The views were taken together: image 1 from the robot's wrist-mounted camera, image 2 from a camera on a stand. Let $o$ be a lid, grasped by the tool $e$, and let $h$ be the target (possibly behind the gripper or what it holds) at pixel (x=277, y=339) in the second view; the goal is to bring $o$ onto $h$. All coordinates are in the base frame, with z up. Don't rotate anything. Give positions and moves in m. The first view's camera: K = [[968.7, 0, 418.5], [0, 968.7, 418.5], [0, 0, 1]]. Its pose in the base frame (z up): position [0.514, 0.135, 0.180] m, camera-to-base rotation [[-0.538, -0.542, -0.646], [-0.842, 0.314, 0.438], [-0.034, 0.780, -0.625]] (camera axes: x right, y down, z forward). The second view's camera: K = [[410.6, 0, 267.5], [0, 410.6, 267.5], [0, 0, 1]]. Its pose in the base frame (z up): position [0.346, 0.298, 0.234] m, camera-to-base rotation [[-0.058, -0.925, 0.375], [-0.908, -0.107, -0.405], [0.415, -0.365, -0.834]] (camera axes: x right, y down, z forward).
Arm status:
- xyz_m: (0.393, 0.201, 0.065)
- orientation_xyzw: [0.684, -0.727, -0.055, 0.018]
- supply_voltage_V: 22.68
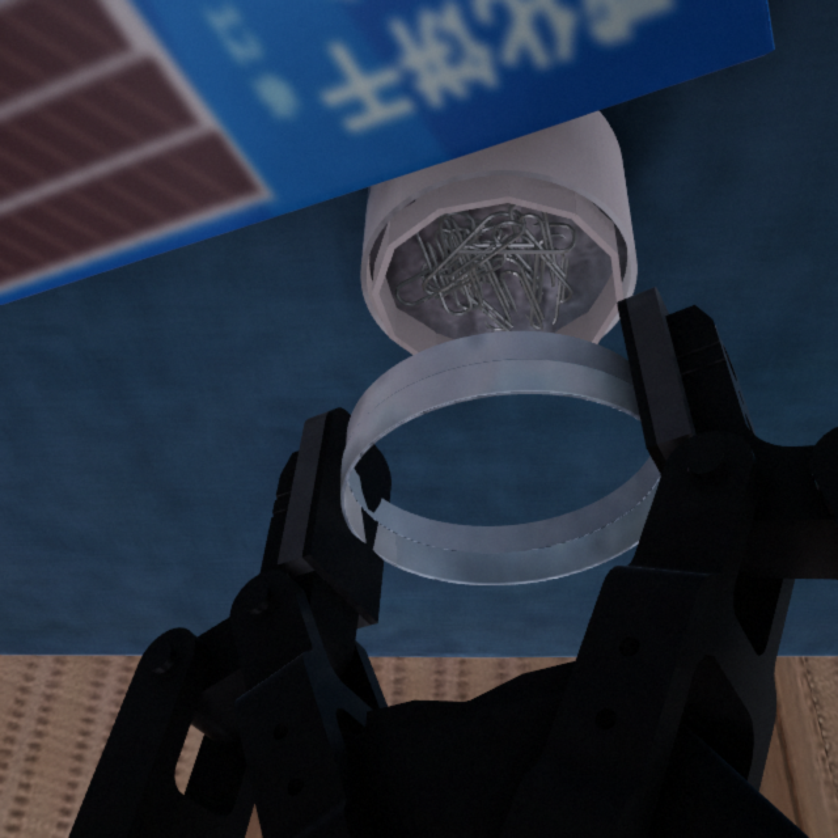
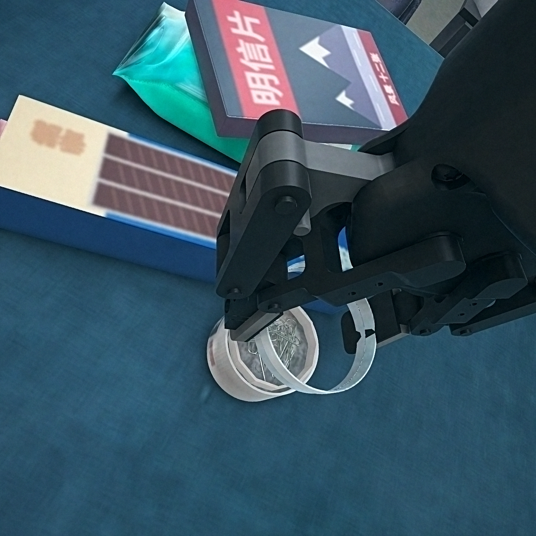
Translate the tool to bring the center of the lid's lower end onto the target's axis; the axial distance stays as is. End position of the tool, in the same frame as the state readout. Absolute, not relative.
(0.396, 0.200, 0.065)
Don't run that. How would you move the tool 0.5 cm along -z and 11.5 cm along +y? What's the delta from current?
(0.000, 0.115, -0.005)
